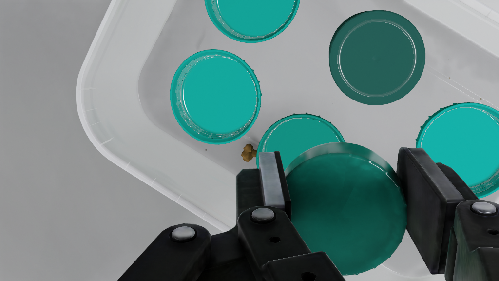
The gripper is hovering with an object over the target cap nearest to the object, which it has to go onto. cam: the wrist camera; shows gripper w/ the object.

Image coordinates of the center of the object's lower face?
(338, 203)
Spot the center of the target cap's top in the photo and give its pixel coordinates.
(301, 160)
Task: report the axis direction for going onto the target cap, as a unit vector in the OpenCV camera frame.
[0.16, -0.19, 0.97]
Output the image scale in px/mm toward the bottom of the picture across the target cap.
2.2
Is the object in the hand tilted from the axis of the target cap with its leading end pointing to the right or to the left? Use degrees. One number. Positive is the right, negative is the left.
0
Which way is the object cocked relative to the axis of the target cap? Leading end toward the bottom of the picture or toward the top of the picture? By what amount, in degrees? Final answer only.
Up, 5°
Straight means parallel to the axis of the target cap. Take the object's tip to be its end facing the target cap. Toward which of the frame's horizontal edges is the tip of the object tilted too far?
Toward the top edge
